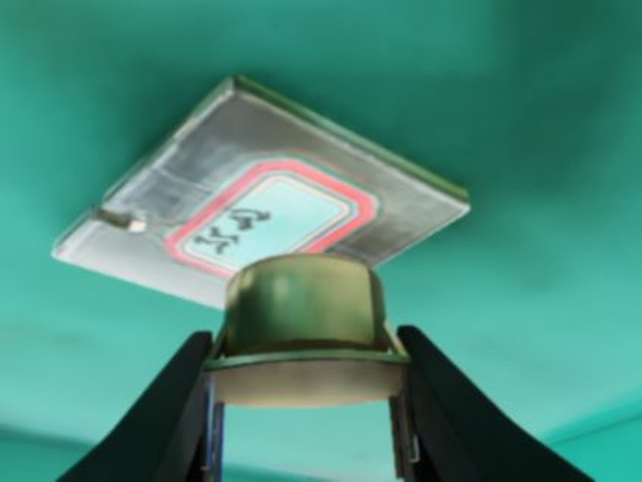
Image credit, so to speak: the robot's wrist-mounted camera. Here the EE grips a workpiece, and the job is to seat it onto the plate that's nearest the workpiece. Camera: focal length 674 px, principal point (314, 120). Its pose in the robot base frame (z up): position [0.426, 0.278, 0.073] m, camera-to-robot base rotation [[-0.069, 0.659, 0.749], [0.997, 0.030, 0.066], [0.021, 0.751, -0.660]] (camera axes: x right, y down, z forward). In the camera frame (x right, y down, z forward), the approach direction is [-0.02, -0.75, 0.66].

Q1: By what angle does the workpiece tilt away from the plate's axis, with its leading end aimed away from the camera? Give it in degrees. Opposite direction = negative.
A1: -5.2
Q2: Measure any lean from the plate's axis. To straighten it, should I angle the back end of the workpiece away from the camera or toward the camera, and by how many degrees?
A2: Toward the camera, 5.2 degrees
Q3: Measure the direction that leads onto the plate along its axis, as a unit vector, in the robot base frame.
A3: [0.00, 0.00, -1.00]
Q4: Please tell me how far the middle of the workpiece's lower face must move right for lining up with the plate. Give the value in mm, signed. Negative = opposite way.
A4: -8.9
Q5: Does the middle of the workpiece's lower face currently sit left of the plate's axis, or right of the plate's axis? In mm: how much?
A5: Right, 8.9 mm
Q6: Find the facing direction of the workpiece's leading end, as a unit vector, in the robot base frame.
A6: [-0.09, -0.02, -1.00]
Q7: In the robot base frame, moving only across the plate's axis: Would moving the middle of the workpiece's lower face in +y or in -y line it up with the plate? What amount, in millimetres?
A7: -y, 8.9 mm
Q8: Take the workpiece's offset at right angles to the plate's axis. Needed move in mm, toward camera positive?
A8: -0.8 mm
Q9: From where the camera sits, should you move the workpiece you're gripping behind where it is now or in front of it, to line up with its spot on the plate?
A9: Behind
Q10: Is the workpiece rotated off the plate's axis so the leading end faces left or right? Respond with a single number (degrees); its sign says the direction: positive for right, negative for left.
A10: -1.2
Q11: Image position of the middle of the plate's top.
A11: (253, 235)
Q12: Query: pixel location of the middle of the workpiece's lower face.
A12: (303, 278)
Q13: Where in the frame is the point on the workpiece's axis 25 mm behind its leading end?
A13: (308, 439)
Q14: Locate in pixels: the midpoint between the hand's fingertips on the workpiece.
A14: (304, 356)
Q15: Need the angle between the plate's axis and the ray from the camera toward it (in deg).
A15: 58.4 degrees
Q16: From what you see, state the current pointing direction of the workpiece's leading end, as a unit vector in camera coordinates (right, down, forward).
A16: [-0.04, -0.81, 0.59]
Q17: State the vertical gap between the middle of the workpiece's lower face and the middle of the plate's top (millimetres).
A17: 9.0 mm
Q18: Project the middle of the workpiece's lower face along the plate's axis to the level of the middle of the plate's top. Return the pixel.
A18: (303, 233)
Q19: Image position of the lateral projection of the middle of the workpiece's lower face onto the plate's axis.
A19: (250, 280)
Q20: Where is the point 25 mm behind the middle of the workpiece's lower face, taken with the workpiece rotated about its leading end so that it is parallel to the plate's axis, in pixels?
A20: (305, 435)
